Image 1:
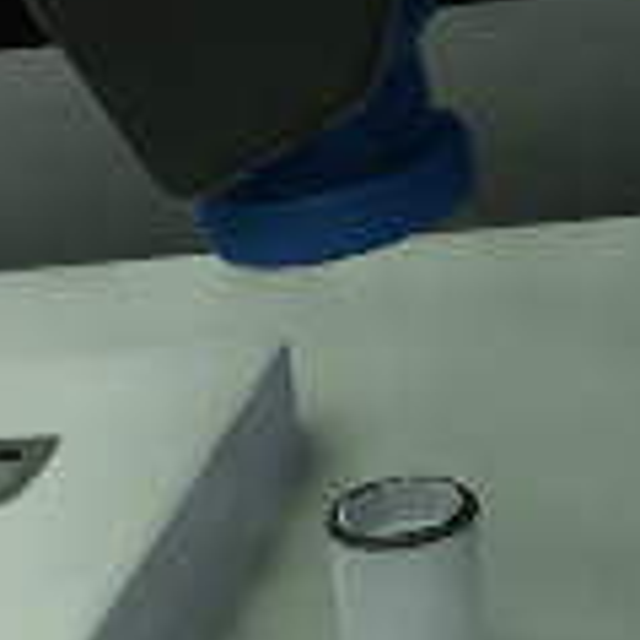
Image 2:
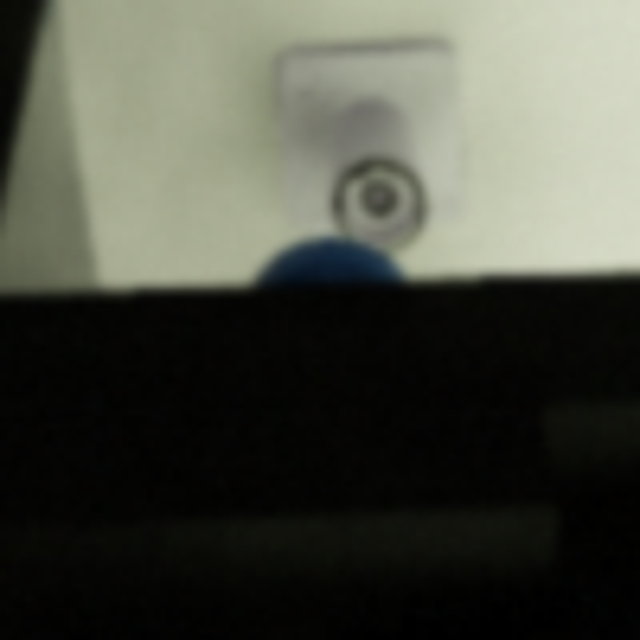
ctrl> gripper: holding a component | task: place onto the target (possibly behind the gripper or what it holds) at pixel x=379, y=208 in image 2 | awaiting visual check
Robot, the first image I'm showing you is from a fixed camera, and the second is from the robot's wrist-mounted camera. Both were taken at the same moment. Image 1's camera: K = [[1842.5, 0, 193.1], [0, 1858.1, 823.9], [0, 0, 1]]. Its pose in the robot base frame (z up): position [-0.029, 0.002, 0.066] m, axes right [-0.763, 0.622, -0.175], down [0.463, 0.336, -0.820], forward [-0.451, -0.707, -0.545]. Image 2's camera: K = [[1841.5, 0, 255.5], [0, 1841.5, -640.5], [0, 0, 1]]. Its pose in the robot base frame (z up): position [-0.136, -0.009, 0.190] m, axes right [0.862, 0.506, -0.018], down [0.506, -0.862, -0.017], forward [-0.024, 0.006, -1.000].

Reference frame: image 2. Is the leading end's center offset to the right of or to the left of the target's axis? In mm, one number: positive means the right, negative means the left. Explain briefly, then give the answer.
Leading end at (331, 320), target at (379, 208)
Gap along the axis ≈ 14.4 mm
Pushed straight on, it lands at (327, 239)
Its miss has a component of 54.9 px to the left
Scale that way ≈ 11.13 px/mm
Offset = 54.9 / 11.13 = 4.9 mm
So: -4.9
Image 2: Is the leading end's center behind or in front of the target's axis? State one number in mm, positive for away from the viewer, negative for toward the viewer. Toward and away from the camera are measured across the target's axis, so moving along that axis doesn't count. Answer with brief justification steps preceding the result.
Image 2: leading end at (331, 320), target at (379, 208)
Image 1: leading end at (341, 218), target at (400, 506)
Let g be the gap along the axis, d the offset away from image 2's camera, and s the offset to the right in image 2
s ≈ -4.9 mm
In image 2 it looks 7.9 mm out along the axis: 0.4 g + 0.91 d + 0.03 s = 7.9
In image 1 it looks 15.3 mm out along the axis: 0.91 g + 0.1 d - 0.4 s = 15.3
Solving: g = 14.4 mm, d = 2.5 mm
So: 2.5
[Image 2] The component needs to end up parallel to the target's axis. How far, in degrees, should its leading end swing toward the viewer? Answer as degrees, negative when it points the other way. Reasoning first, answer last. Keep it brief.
If it were straight, the component would be seen about 27° from end-on
It's seen about 31° from end-on
Its back end leans 31 - 27 = 4° away from the viewer, so its leading end points toward the viewer
So: -4
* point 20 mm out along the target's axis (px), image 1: (353, 130)
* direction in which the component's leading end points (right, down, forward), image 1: [0.25, 0.81, 0.54]
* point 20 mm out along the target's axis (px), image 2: (392, 321)
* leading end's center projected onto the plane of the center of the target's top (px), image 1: (374, 470)
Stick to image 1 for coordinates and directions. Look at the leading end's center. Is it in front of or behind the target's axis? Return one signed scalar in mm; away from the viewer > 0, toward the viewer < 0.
5.4
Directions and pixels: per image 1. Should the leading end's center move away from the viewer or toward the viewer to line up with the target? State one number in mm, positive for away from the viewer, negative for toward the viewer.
-5.4
